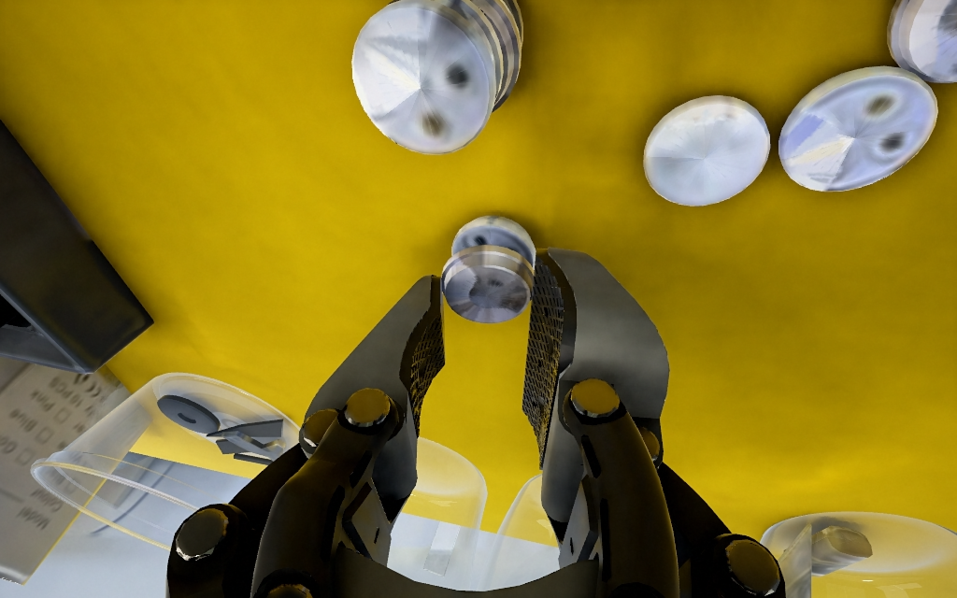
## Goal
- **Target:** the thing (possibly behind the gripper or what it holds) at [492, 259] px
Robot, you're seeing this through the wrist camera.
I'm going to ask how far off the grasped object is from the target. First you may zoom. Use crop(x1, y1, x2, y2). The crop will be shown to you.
crop(420, 180, 620, 380)
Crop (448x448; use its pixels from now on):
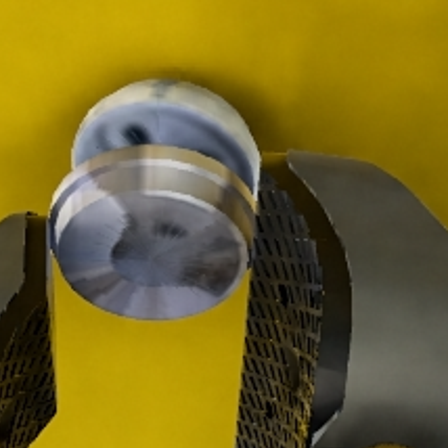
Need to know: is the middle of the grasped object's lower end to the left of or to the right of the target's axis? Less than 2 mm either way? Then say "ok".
ok
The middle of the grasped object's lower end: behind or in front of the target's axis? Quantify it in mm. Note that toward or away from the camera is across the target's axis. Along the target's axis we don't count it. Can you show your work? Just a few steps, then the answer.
Leading end at x=154, y=221, target at x=162, y=177
Gap along the axis ≈ 12.7 mm
Pushed straight on, it lands at x=174, y=157
Its miss has a component of 23.3 px toward the viewer
Scale that way ≈ 5.65 px/mm
Offset = 23.3 / 5.65 = 4.1 mm
Final answer: In front, 4.1 mm
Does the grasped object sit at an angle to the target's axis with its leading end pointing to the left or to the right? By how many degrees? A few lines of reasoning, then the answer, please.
Leading end at x=154, y=221
10 mm back along its center line: x=150, y=281
If it were straight, that would be at x=135, y=277
The difference has a component of 15.6 px to the right
At about 8.51 px/mm, that's 15.6 / 8.51 = 1.8 mm
Its back end leans asin(1.8 / 10) = 10° that way, so its leading end points to the left
Final answer: Left, 10°
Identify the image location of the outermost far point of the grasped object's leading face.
x=132, y=288
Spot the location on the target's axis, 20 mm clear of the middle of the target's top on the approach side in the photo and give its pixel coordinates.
x=128, y=282
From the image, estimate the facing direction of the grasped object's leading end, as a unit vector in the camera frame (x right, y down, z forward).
[0.05, -0.74, 0.68]
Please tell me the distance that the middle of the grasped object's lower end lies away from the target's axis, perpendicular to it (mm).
4.2 mm
